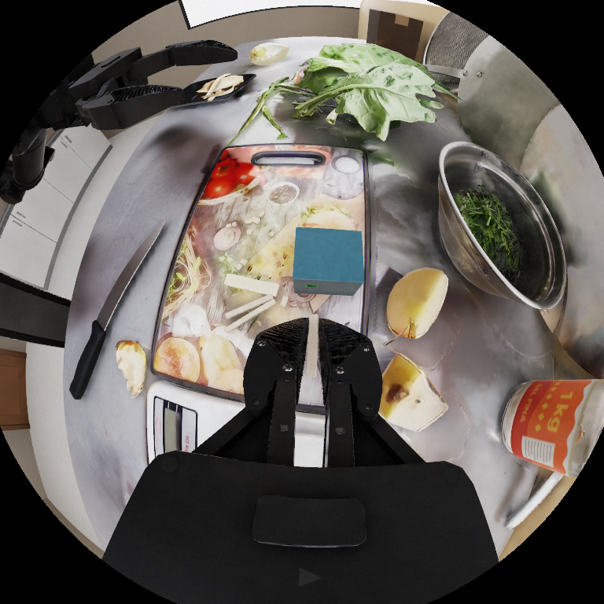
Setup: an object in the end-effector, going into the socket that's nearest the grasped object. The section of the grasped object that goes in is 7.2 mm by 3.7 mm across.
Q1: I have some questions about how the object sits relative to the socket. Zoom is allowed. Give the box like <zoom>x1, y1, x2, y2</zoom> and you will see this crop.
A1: <zoom>270, 270, 370, 370</zoom>
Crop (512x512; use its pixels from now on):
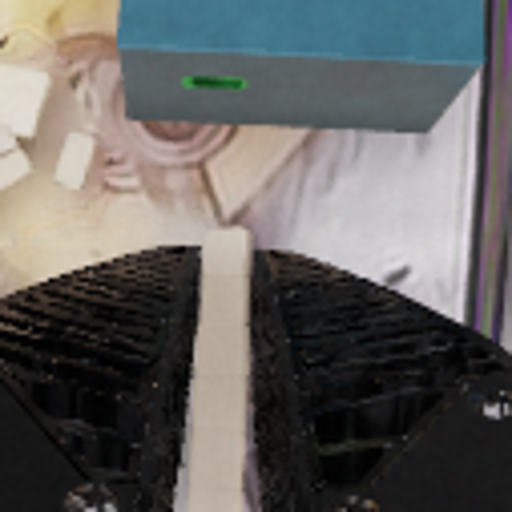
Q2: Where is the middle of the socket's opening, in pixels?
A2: (215, 83)
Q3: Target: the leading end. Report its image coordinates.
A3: (228, 229)
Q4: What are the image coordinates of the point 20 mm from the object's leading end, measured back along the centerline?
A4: (222, 366)
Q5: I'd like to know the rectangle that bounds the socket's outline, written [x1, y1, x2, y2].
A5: [188, 77, 242, 88]
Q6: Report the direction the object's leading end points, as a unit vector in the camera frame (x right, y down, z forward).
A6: [0.06, -0.97, 0.25]
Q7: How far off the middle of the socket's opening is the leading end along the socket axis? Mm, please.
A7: 22.5 mm
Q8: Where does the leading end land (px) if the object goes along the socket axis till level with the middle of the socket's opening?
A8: (233, 82)
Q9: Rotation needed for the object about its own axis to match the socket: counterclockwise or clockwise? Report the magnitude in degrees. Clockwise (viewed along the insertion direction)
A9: Unclear from this view: probably between 41° clockwise and 3° clockwise. I'd look again from closer, or from another side.
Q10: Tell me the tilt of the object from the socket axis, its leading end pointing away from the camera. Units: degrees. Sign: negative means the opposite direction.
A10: +1
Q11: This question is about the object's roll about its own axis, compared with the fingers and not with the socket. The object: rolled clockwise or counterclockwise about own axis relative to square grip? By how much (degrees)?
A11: Unclear from this view: somewhere between 7° clockwise and 31° counterclockwise. A closer look or another angle would help.
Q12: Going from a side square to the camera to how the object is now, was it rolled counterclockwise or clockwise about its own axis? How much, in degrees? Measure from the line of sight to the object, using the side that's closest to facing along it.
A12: Unclear from this view: probably between 7° clockwise and 31° counterclockwise. A closer look or another angle would help.
